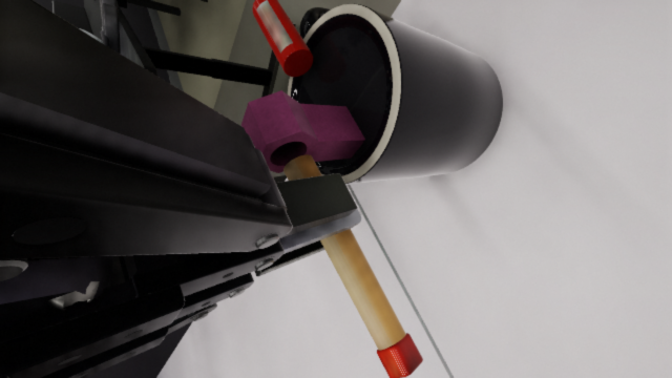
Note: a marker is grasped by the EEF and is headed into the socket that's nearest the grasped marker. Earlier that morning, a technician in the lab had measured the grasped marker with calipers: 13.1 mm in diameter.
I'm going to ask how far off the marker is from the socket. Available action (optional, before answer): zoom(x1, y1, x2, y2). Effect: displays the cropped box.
zoom(230, 120, 390, 280)
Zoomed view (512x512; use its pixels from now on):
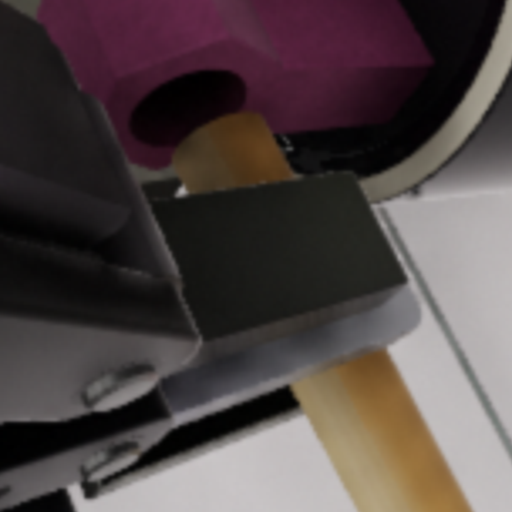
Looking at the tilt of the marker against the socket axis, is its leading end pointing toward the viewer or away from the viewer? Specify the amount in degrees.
5° toward
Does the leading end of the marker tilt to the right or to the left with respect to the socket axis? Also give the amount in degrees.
3° left
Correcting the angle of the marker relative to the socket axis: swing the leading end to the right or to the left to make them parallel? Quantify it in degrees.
3° right
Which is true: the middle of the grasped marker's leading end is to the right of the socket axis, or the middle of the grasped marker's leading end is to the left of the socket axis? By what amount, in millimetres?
1.6 mm right
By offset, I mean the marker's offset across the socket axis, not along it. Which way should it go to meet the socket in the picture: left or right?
Left
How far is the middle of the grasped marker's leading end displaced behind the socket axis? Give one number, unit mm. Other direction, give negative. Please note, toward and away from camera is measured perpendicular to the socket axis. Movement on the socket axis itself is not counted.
8.6
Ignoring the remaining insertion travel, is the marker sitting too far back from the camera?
Yes.
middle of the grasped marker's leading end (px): (218, 142)
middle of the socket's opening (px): (189, 109)
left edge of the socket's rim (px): (131, 134)
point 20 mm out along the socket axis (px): (252, 249)
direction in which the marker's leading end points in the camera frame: [-0.47, -0.83, 0.29]
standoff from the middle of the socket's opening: 1.0 mm
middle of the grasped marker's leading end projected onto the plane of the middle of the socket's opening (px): (215, 136)
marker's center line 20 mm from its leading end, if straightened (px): (279, 275)
